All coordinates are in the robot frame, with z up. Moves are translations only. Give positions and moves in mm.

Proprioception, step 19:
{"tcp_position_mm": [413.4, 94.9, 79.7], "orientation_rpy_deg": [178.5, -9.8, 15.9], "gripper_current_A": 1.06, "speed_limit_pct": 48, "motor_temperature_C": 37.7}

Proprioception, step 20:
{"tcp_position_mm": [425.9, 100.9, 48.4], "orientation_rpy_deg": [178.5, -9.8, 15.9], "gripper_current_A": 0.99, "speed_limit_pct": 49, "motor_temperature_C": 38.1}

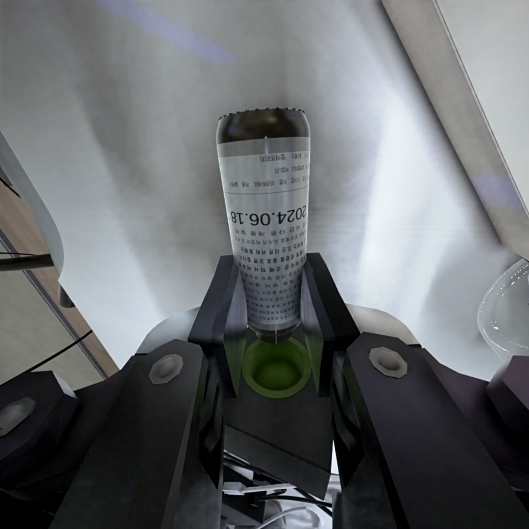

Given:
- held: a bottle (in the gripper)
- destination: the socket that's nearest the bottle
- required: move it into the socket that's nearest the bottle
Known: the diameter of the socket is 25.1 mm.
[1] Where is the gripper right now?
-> [425.9, 100.9, 48.4]

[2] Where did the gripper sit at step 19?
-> [413.4, 94.9, 79.7]
